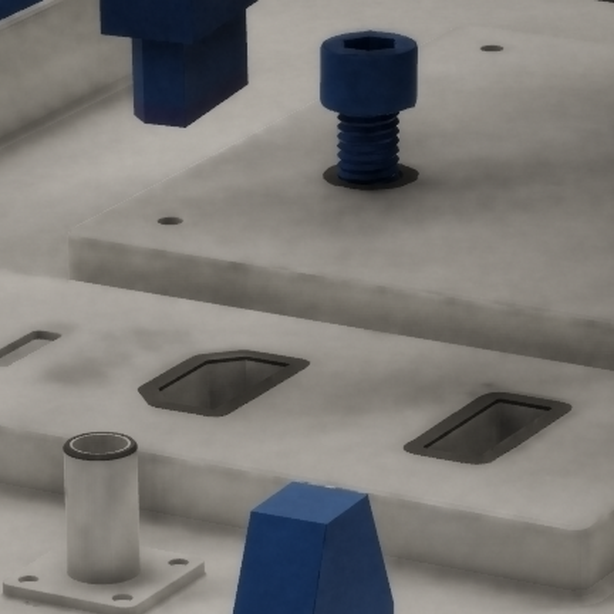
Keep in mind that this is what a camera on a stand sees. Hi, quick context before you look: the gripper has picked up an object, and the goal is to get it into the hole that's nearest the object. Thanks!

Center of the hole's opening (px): [217, 380]
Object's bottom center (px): [187, 103]
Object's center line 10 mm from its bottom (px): [185, 22]
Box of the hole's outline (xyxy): [159, 357, 283, 409]
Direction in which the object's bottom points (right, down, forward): [0.02, 0.93, 0.37]
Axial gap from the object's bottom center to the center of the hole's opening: 0.0338 m
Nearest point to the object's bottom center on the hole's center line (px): [211, 110]
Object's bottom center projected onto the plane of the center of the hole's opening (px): [193, 372]
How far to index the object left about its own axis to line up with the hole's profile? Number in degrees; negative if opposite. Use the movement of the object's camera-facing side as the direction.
4
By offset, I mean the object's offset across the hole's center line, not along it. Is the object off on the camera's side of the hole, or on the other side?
the other side
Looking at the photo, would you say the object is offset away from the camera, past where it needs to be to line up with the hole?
Yes
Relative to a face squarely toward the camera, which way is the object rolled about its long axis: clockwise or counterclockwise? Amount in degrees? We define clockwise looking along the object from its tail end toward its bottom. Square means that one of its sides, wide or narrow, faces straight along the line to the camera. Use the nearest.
Clockwise, 25 degrees
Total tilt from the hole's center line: 1 degree
